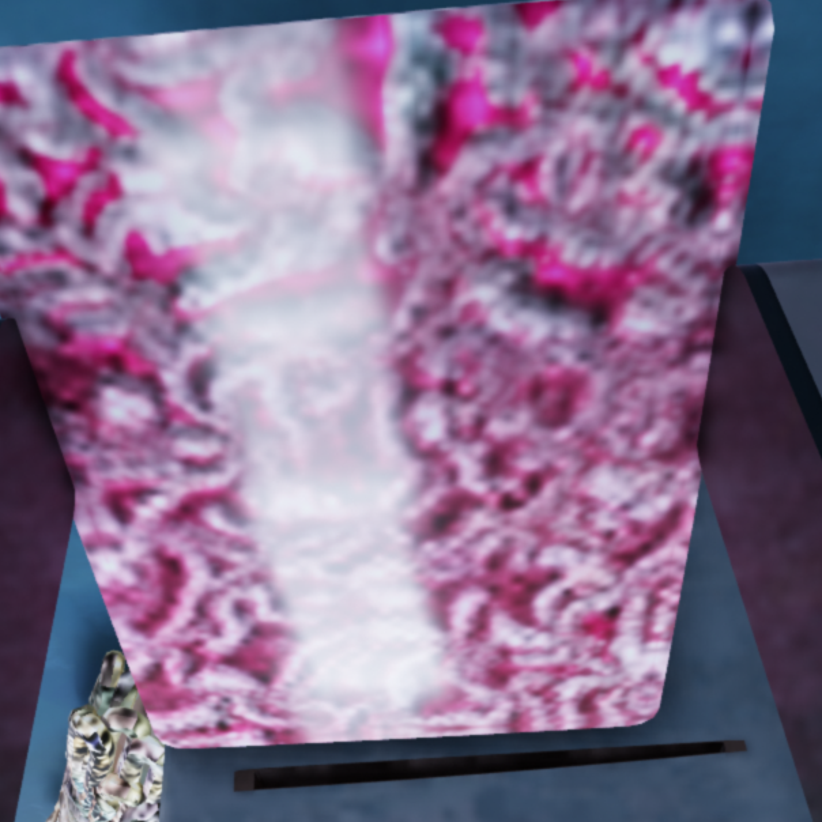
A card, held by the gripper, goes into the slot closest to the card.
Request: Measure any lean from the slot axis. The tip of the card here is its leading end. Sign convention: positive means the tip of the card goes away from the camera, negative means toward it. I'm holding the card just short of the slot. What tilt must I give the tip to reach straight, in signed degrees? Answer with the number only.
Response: 12
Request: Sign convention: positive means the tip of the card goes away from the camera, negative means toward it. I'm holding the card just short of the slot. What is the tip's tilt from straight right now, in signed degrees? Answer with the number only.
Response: -12
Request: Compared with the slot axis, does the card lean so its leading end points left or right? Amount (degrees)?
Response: Left, 2°
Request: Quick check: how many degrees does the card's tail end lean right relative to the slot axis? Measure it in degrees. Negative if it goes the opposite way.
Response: 2
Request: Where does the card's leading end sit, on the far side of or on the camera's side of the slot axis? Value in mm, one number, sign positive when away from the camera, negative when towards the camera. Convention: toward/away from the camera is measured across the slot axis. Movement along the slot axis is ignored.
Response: -0.1
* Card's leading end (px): (406, 736)
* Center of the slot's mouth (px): (486, 764)
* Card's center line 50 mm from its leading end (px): (378, 416)
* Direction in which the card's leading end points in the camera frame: [0.07, 0.75, 0.65]
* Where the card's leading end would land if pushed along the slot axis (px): (413, 772)
